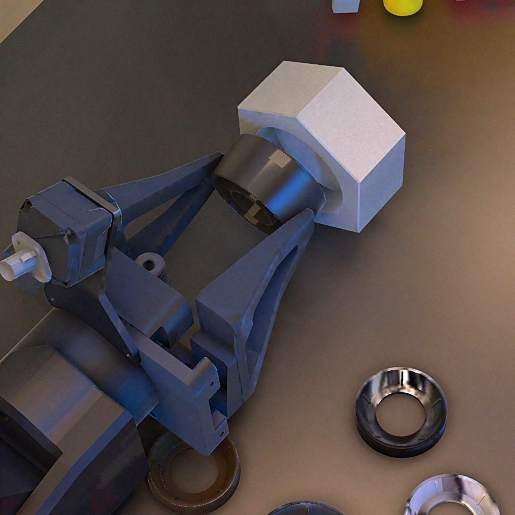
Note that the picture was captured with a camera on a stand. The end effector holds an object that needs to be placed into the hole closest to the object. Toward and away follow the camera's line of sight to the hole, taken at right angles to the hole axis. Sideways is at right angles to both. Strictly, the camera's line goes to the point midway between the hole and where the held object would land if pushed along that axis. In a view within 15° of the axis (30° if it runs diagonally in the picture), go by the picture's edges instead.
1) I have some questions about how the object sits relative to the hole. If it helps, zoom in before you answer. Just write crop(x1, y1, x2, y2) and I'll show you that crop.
crop(210, 80, 390, 260)
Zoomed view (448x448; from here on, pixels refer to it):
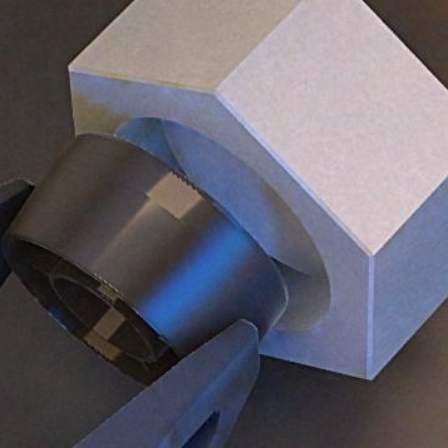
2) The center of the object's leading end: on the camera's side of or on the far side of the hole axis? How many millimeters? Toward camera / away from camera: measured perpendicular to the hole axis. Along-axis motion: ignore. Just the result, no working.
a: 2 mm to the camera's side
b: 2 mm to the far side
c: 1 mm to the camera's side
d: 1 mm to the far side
a
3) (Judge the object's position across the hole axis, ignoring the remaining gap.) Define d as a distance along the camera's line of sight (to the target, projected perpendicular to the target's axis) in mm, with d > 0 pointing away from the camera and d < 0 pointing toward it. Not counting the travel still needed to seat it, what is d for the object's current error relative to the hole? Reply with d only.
-2
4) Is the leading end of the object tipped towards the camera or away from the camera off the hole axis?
Towards
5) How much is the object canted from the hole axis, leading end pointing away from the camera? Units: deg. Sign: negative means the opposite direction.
-10
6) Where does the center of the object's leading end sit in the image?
[182, 220]
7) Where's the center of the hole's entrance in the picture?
[218, 226]
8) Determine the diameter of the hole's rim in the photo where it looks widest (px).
280
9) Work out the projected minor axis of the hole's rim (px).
124
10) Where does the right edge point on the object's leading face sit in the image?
[286, 307]
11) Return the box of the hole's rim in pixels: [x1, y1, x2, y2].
[109, 117, 330, 331]
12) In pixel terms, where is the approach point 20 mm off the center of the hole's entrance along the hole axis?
[146, 301]
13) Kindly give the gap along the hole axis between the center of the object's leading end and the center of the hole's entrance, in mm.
5
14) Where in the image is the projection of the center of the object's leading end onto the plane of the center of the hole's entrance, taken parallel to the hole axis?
[201, 201]
